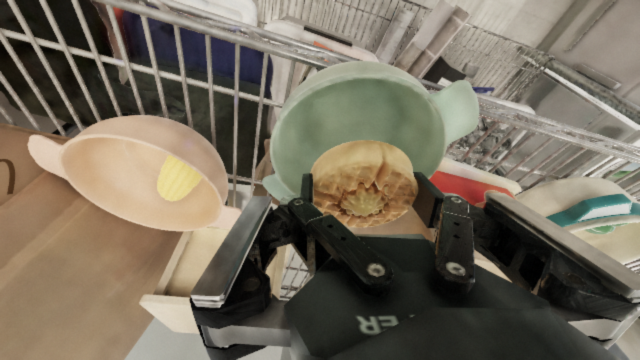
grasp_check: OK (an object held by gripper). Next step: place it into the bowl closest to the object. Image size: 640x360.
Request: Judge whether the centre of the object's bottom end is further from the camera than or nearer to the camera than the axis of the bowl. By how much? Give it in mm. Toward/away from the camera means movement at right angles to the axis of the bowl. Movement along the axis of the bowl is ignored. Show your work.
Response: Leading end at x=359, y=177, bowl at x=355, y=160
Gap along the axis ≈ 1.9 mm
Pushed straight in, it lands at x=359, y=175
Its miss has a component of 15.6 px further from the camera
Scale that way ≈ 0.99 px/mm
Offset = 15.6 / 0.99 = 15.8 mm
=> 15.8 mm further
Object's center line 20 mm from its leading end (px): x=362, y=198
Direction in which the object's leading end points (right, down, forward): [0.02, -0.74, 0.68]
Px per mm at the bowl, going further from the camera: 1.1
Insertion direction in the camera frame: [0.02, -0.73, 0.69]
